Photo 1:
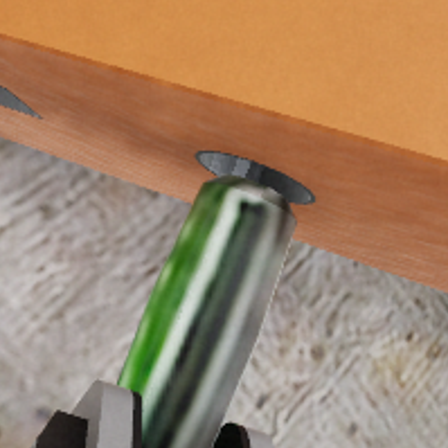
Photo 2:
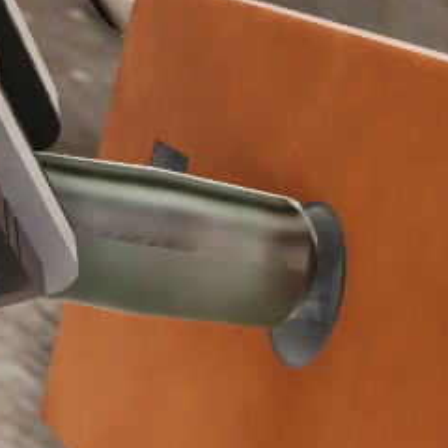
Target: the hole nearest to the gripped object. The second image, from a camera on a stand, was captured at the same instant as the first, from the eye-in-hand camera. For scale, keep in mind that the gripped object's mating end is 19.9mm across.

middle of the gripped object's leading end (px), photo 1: [254, 189]
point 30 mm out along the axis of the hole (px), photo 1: [197, 328]
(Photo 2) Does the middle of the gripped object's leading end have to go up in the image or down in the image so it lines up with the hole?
down
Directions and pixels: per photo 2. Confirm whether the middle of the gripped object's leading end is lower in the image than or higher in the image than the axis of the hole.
higher
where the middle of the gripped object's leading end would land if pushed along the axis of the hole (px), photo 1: [259, 176]
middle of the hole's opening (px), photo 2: [304, 284]
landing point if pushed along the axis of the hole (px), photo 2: [312, 269]
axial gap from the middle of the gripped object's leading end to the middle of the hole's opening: 3 mm
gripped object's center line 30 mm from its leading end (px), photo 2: [104, 235]
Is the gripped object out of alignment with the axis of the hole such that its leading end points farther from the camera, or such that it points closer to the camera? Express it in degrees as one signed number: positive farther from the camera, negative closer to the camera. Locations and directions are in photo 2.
-1
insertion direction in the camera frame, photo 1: [0.36, -0.88, 0.30]
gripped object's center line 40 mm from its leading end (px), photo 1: [169, 402]
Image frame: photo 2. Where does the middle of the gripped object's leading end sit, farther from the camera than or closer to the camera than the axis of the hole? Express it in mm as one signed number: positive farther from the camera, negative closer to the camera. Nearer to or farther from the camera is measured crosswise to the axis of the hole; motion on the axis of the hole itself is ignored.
-2
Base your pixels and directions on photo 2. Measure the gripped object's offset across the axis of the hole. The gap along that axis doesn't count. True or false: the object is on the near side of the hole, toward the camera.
True
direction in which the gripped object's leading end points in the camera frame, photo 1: [0.38, -0.88, 0.29]
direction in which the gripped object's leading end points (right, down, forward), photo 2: [0.87, 0.15, 0.47]
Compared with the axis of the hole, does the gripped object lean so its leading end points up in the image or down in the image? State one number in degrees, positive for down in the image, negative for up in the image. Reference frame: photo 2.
0
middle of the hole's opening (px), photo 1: [254, 178]
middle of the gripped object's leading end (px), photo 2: [296, 266]
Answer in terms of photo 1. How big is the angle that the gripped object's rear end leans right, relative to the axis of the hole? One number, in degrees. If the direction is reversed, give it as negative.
-1
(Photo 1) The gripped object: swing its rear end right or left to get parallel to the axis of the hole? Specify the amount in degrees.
right, 1 deg
